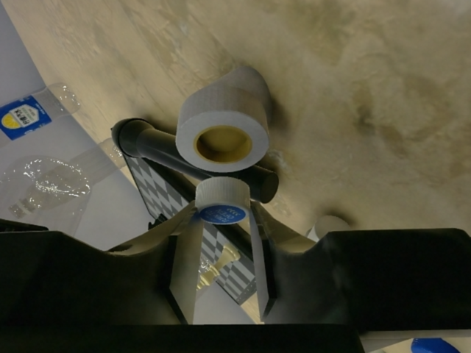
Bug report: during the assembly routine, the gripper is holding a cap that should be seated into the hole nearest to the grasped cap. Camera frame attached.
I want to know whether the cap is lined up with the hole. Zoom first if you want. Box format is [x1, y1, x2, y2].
[160, 80, 300, 220]
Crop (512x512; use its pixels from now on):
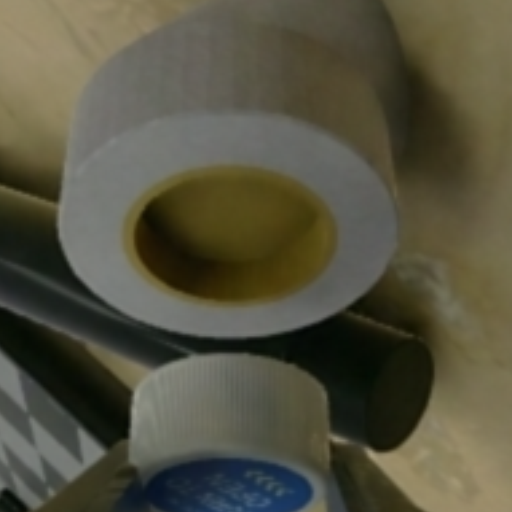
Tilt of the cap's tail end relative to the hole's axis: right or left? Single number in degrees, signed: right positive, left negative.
-1
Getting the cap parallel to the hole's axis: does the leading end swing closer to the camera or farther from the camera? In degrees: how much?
Farther, 2 degrees
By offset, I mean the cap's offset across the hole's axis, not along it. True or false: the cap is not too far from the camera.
False
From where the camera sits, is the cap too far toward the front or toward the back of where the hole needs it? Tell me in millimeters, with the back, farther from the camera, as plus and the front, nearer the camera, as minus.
+9 mm
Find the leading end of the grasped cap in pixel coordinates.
[230, 402]
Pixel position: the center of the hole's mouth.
[230, 243]
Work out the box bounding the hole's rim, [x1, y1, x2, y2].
[133, 174, 325, 301]
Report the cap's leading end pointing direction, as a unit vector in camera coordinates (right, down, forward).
[-0.01, -0.85, 0.53]
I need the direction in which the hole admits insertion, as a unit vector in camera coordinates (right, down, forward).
[-0.03, -0.83, 0.55]
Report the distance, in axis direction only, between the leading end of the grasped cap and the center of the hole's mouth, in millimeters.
25 mm
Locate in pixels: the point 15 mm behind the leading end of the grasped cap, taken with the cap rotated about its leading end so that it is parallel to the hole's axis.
[231, 491]
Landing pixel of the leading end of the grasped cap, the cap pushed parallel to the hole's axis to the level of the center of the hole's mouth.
[230, 278]
